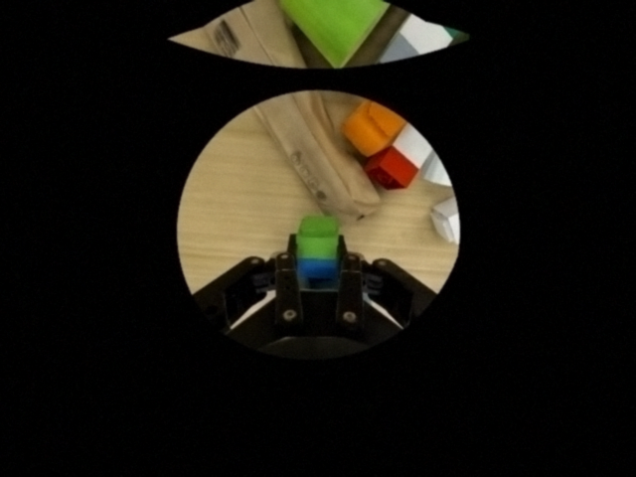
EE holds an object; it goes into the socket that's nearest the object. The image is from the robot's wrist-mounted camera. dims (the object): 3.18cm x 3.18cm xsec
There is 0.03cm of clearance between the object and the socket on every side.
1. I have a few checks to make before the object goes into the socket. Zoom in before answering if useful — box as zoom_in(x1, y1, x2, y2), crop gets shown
zoom_in(260, 190, 370, 300)
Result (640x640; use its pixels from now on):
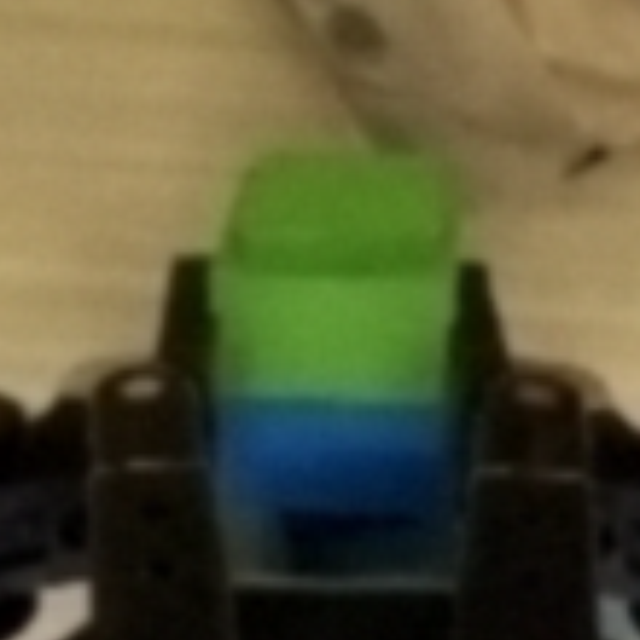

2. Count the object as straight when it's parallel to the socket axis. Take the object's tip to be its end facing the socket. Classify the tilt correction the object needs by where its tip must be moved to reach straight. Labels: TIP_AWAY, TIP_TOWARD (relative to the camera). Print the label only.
TIP_TOWARD

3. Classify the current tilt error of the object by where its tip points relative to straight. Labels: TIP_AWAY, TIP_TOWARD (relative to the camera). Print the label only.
TIP_AWAY

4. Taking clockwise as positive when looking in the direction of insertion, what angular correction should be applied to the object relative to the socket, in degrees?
-7°

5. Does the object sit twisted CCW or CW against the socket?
It sits twisted 7° CW.

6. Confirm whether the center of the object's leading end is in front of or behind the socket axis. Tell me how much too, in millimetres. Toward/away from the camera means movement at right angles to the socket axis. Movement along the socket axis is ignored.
0 mm

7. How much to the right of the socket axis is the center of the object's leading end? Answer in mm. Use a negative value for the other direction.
-1

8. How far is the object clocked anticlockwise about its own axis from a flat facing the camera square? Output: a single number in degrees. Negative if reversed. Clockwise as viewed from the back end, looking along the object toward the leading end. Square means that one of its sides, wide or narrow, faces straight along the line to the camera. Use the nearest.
-5

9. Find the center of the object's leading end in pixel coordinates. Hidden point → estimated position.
[344, 446]

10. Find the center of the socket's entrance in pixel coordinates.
[363, 504]

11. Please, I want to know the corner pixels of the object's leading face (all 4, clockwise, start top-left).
[255, 383], [451, 391], [447, 519], [222, 507]

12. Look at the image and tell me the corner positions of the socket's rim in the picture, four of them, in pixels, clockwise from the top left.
[265, 466], [456, 429], [478, 549], [257, 591]

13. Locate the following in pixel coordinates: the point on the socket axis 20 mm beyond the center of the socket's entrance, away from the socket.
[335, 397]

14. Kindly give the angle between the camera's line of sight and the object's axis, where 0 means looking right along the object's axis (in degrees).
53

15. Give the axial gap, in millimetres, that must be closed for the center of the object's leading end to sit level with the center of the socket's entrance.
12 mm

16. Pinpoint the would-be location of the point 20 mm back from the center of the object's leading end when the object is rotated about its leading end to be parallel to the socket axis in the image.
[314, 333]

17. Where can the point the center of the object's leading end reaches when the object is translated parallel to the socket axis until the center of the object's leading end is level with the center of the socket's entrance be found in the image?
[360, 507]

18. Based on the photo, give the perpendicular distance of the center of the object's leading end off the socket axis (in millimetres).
1
